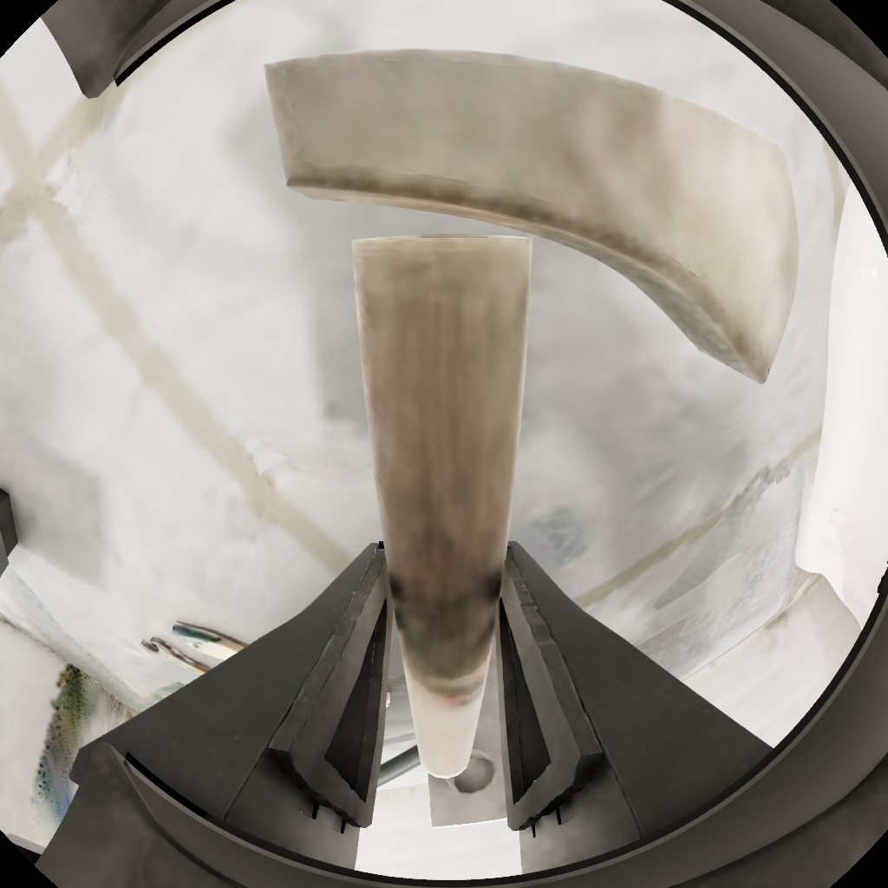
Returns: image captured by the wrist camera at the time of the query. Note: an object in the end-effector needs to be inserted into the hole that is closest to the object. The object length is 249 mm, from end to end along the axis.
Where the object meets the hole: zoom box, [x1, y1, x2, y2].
[300, 658, 530, 888]
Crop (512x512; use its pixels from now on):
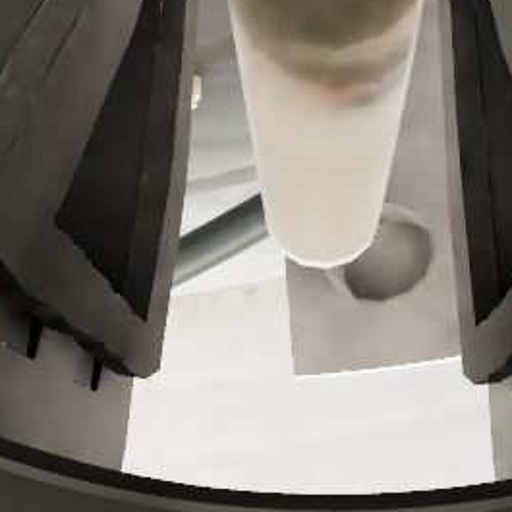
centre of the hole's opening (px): (376, 251)
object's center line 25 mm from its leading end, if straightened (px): (294, 195)
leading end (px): (322, 219)
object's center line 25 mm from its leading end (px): (319, 190)
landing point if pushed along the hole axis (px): (335, 230)

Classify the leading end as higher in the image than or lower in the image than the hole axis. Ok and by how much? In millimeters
6 mm higher

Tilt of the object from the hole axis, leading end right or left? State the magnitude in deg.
12° left

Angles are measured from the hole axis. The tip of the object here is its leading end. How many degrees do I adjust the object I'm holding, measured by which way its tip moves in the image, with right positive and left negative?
12°
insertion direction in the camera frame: [0.24, 0.82, 0.53]

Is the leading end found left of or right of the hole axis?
left

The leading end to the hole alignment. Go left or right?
right
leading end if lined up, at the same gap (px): (364, 241)

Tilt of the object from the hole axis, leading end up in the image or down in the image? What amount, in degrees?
2° down
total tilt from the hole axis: 13°
